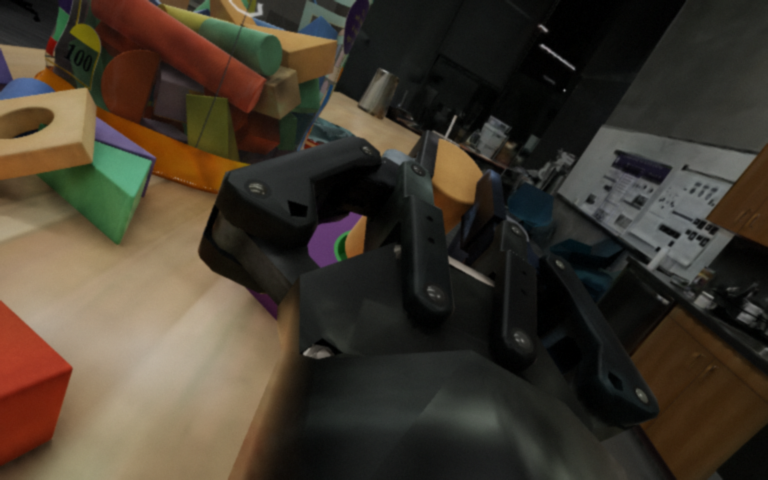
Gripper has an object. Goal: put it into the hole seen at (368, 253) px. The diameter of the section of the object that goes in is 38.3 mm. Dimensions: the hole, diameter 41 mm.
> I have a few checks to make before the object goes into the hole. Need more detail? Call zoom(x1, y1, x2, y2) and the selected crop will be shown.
zoom(180, 0, 560, 380)
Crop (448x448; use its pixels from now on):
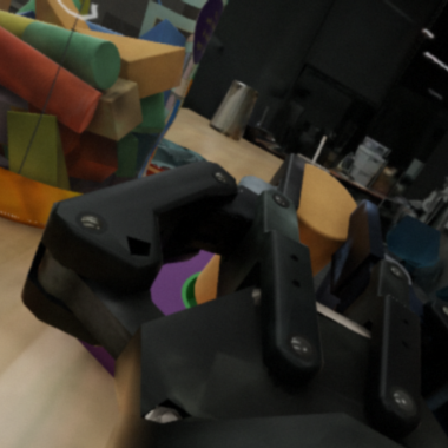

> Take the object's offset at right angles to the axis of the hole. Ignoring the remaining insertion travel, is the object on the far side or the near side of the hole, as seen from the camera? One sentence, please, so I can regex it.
It is on the near side.

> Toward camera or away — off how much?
25.7 mm toward the camera.

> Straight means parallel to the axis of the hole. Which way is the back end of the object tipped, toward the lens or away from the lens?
Toward the lens

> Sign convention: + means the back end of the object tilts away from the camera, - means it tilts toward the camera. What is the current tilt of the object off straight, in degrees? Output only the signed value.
-6

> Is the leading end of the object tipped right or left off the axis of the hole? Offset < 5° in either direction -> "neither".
left

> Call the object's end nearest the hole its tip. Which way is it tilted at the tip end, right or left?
left
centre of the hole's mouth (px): [222, 298]
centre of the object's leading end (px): [229, 300]
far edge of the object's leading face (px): [239, 273]
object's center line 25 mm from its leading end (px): [255, 272]
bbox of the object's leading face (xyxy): [193, 267, 263, 335]
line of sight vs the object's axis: 43°
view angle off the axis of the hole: 47°
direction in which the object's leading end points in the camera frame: [-0.48, 0.53, 0.70]
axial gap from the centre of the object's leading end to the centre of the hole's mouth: 24.7 mm
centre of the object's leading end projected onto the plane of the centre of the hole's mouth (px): [217, 333]
